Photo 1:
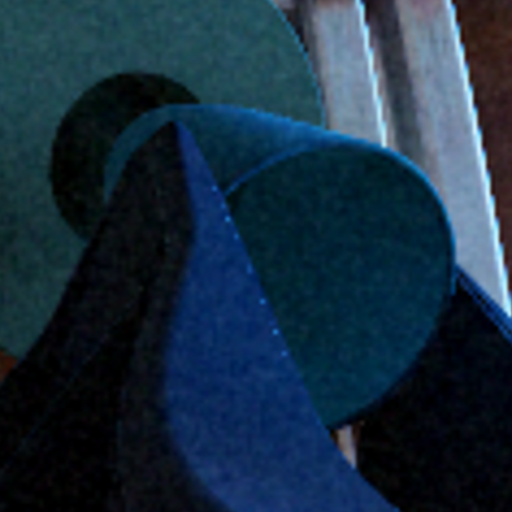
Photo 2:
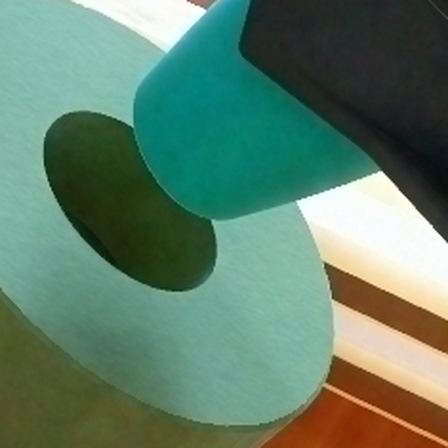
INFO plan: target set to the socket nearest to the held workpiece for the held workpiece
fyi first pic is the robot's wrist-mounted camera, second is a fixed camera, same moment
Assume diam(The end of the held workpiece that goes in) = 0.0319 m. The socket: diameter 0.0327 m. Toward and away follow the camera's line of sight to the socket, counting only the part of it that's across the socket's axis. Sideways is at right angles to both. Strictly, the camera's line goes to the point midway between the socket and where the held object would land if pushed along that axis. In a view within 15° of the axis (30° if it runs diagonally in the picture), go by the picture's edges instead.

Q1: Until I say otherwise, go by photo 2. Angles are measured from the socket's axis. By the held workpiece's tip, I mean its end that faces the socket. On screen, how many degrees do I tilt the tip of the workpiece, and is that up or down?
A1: 9.2°, down
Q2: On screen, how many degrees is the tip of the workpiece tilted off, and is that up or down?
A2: 9.2°, up
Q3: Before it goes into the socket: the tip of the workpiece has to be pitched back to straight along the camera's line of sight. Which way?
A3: Toward the lens
